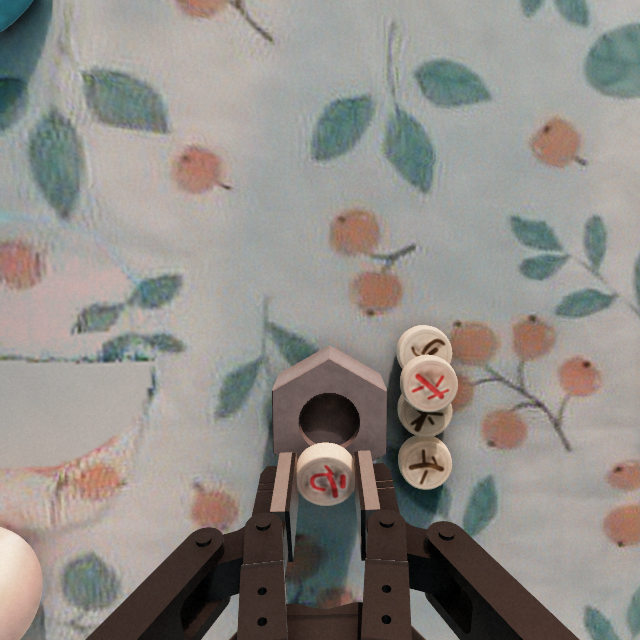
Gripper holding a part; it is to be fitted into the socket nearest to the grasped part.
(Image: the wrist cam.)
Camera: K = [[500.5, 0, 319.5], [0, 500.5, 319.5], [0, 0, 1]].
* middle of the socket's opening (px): (329, 422)
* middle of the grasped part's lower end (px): (325, 466)
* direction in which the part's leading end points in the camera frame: [0.01, -0.34, 0.94]
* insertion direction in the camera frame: [0.02, -0.13, 0.99]
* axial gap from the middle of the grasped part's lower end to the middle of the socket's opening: 5.1 mm
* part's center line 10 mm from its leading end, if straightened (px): (325, 477)
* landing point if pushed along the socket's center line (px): (325, 461)
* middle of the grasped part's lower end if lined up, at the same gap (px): (329, 426)

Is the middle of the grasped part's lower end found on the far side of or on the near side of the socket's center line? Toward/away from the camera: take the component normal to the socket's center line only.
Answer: far side

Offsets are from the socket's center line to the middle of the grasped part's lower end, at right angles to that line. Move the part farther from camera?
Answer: No

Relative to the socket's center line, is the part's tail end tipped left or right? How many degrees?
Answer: right, 0.8 degrees

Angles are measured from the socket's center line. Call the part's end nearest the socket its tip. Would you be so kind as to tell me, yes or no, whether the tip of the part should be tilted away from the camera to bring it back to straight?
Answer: Yes

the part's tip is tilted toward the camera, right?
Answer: yes
